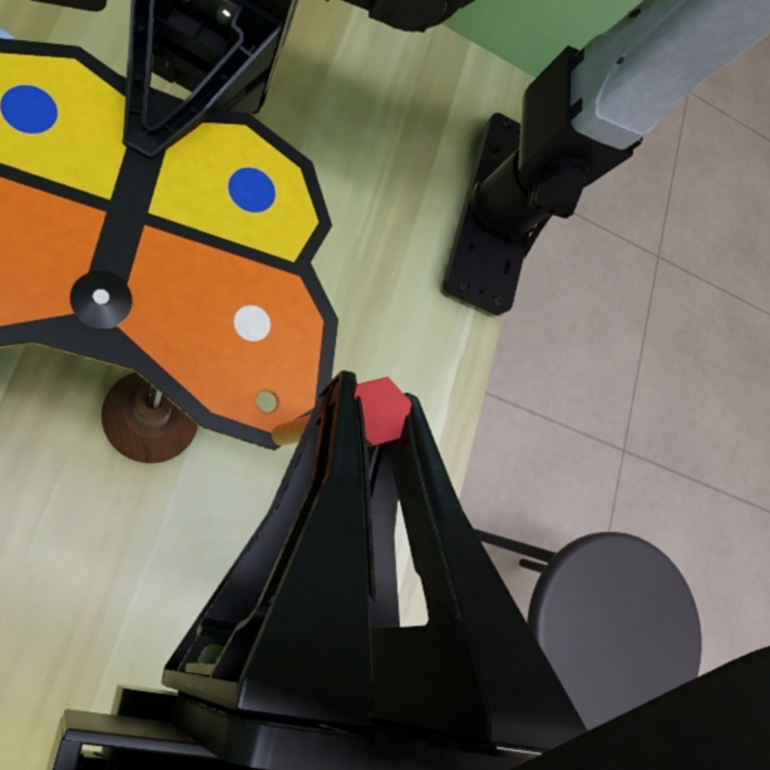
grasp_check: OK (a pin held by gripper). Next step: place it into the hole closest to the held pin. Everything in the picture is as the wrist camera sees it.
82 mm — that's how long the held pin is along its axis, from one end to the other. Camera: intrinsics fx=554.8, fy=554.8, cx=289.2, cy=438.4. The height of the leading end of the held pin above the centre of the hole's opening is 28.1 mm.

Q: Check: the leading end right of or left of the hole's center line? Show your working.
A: Leading end at (280, 435), hole at (267, 401)
Gap along the axis ≈ 28.1 mm
Pushed straight in, it lands at (264, 444)
Its miss has a component of 2.6 px left
Scale that way ≈ 2.29 px/mm
Offset = 2.6 / 2.29 = 1.1 mm
=> left
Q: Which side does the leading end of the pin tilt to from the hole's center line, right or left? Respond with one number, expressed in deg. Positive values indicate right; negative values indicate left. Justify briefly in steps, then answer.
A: Leading end at (280, 435)
50 mm back along its center line: (330, 423)
If it were straight, that would be at (323, 411)
The difference has a component of 7.3 px right
At about 3.26 px/mm, that's 7.3 / 3.26 = 2.2 mm
Its tail end leans asin(2.2 / 50) = 3° that way, so its leading end points left
=> -3
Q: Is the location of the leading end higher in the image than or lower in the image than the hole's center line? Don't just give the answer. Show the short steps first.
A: Leading end at (280, 435), hole at (267, 401)
Gap along the axis ≈ 28.1 mm
Pushed straight in, it lands at (264, 444)
Its miss has a component of 43.6 px down in the image
Scale that way ≈ 2.31 px/mm
Offset = 43.6 / 2.31 = 18.9 mm
=> lower
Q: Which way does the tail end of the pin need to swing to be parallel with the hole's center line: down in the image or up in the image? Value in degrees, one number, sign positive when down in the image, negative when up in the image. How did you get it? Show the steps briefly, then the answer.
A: Leading end at (280, 435)
50 mm back along its center line: (330, 423)
If it were straight, that would be at (323, 411)
The difference has a component of 11.5 px down in the image
At about 3.39 px/mm, that's 11.5 / 3.39 = 3.4 mm
Its tail end leans asin(3.4 / 50) = 4° that way, so its leading end points up in the image
=> -4
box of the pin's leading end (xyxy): [270, 424, 290, 445]
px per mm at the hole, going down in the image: 2.3
